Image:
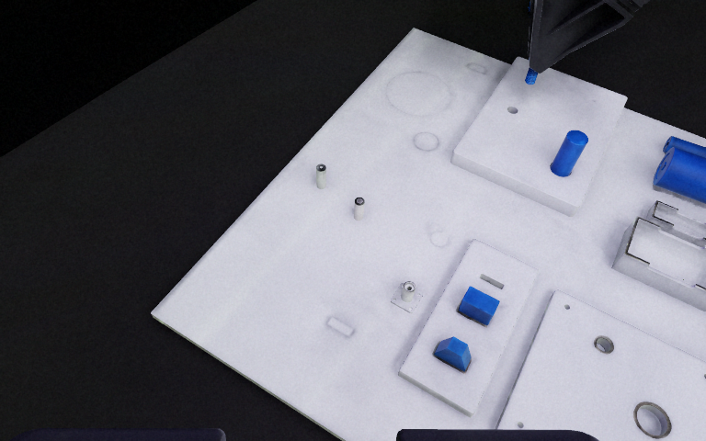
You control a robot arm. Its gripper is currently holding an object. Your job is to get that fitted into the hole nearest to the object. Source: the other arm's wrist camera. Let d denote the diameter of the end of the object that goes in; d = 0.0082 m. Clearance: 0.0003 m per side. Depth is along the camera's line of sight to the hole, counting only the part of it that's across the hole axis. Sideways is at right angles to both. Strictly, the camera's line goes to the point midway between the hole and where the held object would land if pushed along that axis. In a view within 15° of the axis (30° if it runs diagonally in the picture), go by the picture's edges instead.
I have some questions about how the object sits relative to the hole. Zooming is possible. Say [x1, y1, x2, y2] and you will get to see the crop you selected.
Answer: [470, 40, 570, 140]
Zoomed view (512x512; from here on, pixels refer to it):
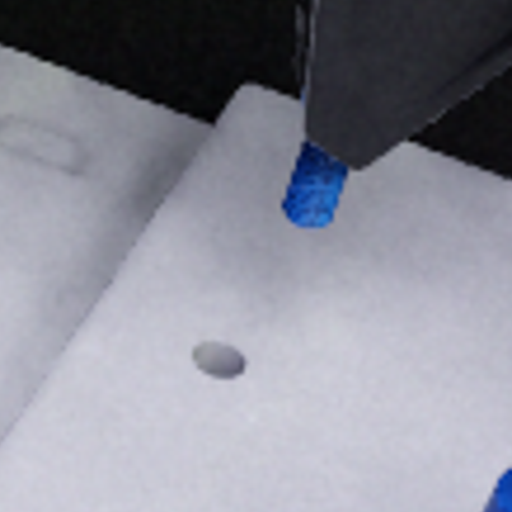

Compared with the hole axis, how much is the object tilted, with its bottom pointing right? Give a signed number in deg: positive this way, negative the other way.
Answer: 2

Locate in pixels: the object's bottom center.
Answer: (306, 213)

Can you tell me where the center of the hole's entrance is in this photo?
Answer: (219, 358)

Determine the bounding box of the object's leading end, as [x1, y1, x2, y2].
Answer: [281, 197, 332, 230]

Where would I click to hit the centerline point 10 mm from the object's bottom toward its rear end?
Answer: (324, 162)

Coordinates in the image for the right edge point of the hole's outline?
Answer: (245, 366)
